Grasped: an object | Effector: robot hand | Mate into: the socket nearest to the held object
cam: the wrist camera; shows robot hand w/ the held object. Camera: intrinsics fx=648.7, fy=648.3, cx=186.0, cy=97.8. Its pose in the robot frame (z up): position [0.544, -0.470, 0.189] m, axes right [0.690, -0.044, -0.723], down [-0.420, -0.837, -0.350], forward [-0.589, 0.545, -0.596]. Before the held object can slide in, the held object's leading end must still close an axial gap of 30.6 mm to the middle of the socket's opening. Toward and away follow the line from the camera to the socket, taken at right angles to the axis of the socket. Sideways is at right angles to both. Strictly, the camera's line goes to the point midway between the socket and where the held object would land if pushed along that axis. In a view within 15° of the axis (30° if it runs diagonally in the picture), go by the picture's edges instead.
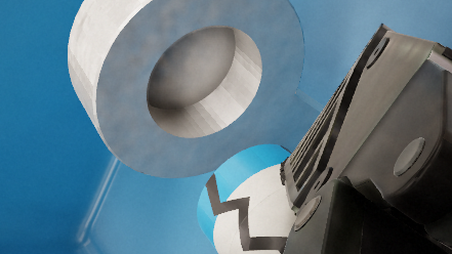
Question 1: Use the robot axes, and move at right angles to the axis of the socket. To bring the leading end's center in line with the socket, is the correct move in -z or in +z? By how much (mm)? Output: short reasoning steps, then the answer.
Move right ≈ 9.1 mm, along [0.80, 0.50, -0.32]
Move away from the camera ≈ -7.8 mm, along [-0.27, -0.17, -0.95]
z: 9.1 × -0.32 + -7.8 × -0.95 = 4.5 mm
Answer: +z, 4.5 mm

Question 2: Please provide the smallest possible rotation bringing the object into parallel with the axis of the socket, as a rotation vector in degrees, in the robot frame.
[-1, -1, -2]

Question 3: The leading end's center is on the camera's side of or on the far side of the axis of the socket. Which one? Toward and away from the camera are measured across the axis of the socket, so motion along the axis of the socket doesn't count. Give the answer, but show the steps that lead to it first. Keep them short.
Leading end at [249, 194], socket at [206, 84]
Gap along the axis ≈ 30.6 mm
Pushed straight in, it lands at [194, 124]
Its miss has a component of 23.0 px away from the camera
Scale that way ≈ 2.94 px/mm
Offset = 23.0 / 2.94 = 7.8 mm
Answer: Far side

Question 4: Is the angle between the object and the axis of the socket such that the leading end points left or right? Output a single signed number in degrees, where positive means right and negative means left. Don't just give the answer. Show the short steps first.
Leading end at [249, 194]
10 mm back along its center line: [273, 221]
If it were straight, that would be at [272, 222]
The difference has a component of 1.7 px right
At about 4.66 px/mm, that's 1.7 / 4.66 = 0.4 mm
Its rear end leans asin(0.4 / 10) = 2° that way, so its leading end points left
Answer: -2

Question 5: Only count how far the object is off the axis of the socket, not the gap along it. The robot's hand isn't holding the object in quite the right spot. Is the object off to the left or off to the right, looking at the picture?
It's off to the left.

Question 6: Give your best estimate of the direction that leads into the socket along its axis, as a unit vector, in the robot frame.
[-0.53, 0.85, 0.00]

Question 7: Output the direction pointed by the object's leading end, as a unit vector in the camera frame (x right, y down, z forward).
[-0.43, -0.47, 0.77]

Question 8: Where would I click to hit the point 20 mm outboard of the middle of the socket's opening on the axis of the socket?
[243, 124]

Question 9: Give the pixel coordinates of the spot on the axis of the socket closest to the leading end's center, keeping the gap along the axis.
[265, 149]
